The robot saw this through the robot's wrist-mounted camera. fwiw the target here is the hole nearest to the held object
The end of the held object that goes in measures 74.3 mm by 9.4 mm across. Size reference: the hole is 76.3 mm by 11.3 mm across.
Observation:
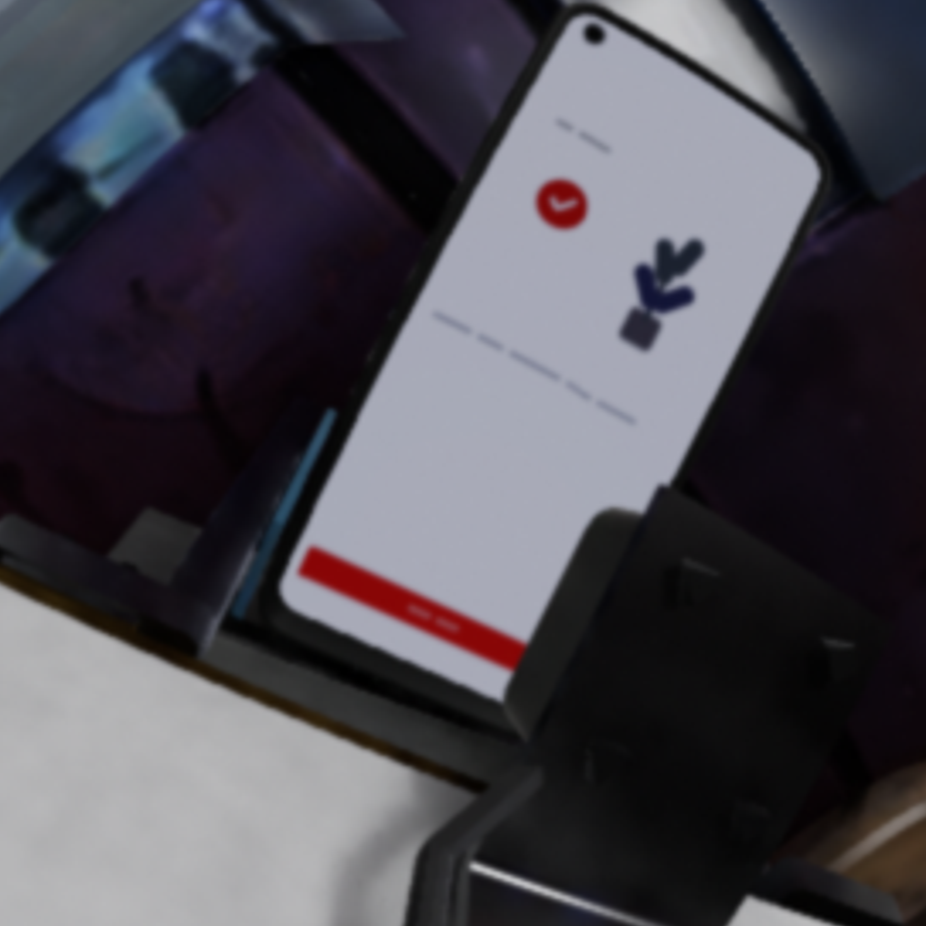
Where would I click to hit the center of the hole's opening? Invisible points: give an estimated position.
(316, 656)

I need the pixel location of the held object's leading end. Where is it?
(395, 683)

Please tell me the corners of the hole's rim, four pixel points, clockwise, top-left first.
(171, 591), (451, 699), (459, 719), (164, 607)

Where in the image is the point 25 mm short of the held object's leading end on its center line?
(444, 588)

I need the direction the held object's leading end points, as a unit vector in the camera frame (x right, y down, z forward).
[-0.45, 0.86, 0.23]

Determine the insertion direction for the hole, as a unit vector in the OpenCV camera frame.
[-0.43, 0.86, 0.27]

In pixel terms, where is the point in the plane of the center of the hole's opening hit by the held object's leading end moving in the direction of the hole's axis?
(385, 704)

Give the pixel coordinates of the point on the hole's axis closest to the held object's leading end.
(325, 636)

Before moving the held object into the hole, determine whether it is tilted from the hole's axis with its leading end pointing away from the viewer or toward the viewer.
toward

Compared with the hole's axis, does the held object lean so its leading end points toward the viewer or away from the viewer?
toward

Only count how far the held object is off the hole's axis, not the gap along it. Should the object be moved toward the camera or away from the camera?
away from the camera

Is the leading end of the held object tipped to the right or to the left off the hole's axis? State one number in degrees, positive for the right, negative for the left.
-1

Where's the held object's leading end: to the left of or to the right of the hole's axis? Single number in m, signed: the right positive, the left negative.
0.0195

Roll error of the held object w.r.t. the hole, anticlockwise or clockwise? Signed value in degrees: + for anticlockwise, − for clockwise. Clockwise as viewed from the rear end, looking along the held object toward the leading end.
-4

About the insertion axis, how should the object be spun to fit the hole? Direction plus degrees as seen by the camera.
CCW 4°
